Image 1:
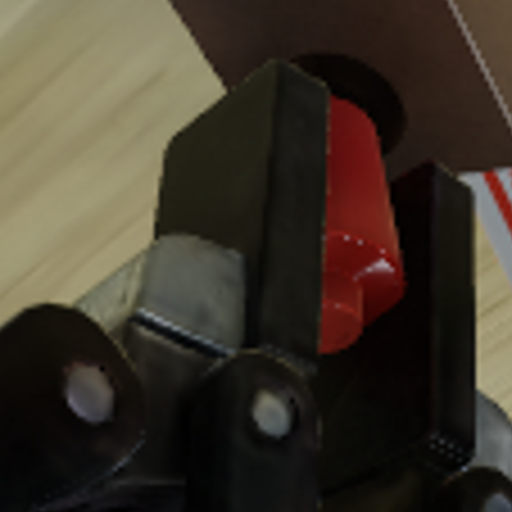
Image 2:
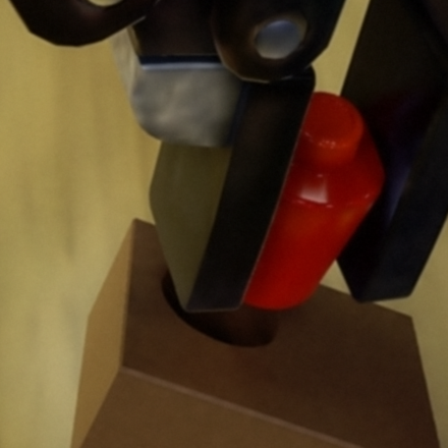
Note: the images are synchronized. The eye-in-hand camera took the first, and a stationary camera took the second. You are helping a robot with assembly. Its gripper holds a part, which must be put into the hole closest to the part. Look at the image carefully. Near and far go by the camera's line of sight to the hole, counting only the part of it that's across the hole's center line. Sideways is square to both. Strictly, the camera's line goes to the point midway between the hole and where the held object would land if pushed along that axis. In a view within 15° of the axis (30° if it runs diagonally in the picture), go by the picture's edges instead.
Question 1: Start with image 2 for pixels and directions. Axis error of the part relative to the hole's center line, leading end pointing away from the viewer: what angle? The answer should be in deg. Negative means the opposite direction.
21

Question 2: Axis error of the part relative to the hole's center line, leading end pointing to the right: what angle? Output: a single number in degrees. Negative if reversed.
3

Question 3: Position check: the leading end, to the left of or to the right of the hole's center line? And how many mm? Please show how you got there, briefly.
Leading end at [263, 263], hole at [220, 303]
Gap along the axis ≈ 9.1 mm
Pushed straight in, it lands at [236, 313]
Its miss has a component of 18.7 px to the right
Scale that way ≈ 7.22 px/mm
Offset = 18.7 / 7.22 = 2.6 mm
Final answer: 2.6 mm right

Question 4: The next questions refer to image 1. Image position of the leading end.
[312, 141]

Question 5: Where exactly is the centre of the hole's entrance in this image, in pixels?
[338, 108]

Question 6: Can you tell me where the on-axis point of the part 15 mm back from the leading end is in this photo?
[317, 235]

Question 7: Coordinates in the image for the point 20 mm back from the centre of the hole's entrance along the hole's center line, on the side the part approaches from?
[282, 220]

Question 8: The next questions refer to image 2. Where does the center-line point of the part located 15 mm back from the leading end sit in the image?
[295, 192]

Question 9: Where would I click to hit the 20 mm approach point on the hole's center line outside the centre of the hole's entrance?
[282, 187]

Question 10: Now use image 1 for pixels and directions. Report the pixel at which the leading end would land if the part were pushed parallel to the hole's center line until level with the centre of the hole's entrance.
[337, 92]
